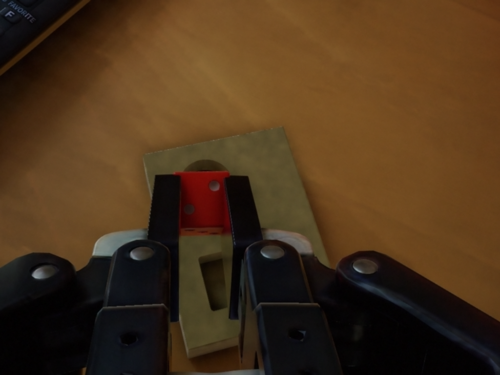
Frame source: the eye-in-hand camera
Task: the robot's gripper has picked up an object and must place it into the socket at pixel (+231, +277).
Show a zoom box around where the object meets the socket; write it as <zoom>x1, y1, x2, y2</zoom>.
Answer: <zoom>50, 80, 300, 330</zoom>
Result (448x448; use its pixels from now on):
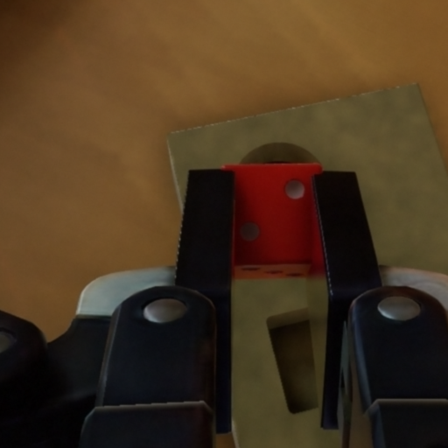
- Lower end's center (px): [271, 232]
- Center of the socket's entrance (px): [326, 353]
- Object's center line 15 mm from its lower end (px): [272, 213]
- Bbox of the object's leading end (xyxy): [223, 185, 320, 280]
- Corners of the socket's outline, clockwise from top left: [264, 317], [360, 294], [388, 389], [289, 415]
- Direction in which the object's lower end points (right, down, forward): [-0.09, 0.23, 0.97]
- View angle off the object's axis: 10.9°
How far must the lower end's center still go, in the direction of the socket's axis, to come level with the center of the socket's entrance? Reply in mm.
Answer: Unclear from nearly end-on: probably 23 to 44 mm. A side view would help.
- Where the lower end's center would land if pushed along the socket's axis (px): [267, 290]
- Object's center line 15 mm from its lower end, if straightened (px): [273, 197]
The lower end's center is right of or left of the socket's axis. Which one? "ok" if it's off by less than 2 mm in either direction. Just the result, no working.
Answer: Left
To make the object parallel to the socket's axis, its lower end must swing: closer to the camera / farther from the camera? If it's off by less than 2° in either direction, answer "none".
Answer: Closer
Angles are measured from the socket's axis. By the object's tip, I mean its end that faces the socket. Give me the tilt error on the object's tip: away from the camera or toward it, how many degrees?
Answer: Away from the camera, 9.6°
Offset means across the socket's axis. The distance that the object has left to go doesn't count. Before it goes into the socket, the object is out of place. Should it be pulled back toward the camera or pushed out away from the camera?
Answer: Pulled back
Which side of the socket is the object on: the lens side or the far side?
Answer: the far side
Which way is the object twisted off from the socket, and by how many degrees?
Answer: Clockwise, 12.6°
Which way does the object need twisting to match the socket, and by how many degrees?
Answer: Counterclockwise, 12.6°
